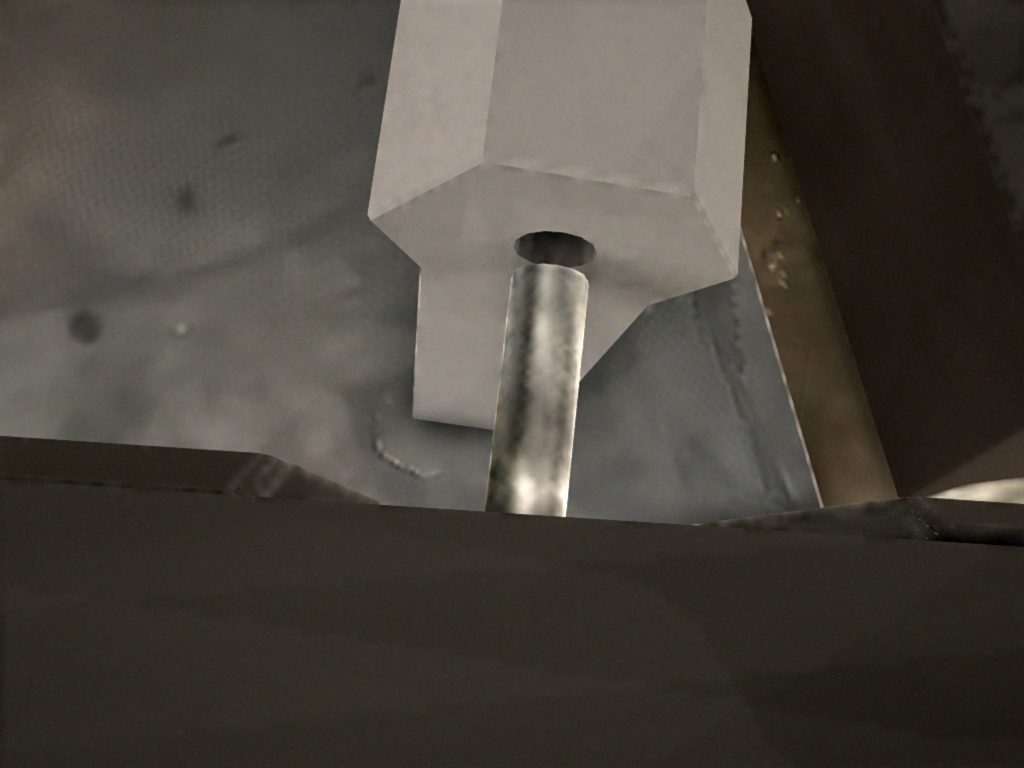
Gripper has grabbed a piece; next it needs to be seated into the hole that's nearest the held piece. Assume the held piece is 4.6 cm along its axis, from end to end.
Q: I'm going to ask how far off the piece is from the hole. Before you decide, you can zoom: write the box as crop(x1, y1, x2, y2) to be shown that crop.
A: crop(320, 210, 770, 660)
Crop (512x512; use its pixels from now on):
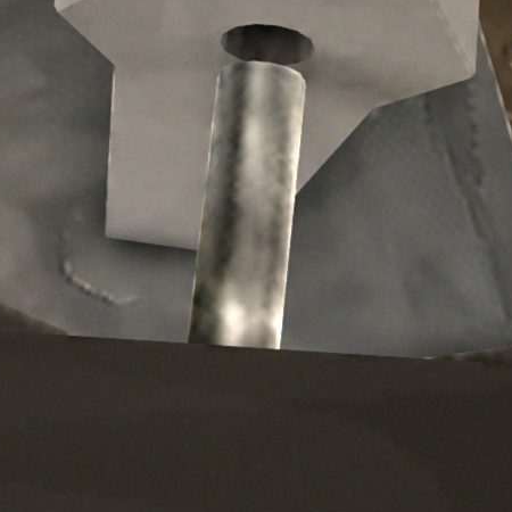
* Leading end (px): (262, 74)
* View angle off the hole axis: 66 degrees
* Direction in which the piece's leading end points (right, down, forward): [0.11, -0.96, 0.25]
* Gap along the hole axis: 2.5 mm
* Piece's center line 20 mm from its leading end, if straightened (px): (239, 289)
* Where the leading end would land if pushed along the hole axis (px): (265, 48)
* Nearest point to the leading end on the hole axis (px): (264, 70)
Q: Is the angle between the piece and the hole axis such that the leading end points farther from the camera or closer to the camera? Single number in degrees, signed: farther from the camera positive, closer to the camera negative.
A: -3
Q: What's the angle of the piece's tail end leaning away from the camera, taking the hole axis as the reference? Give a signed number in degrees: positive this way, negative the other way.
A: 3
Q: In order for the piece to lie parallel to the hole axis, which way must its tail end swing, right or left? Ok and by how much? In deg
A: 0 degrees
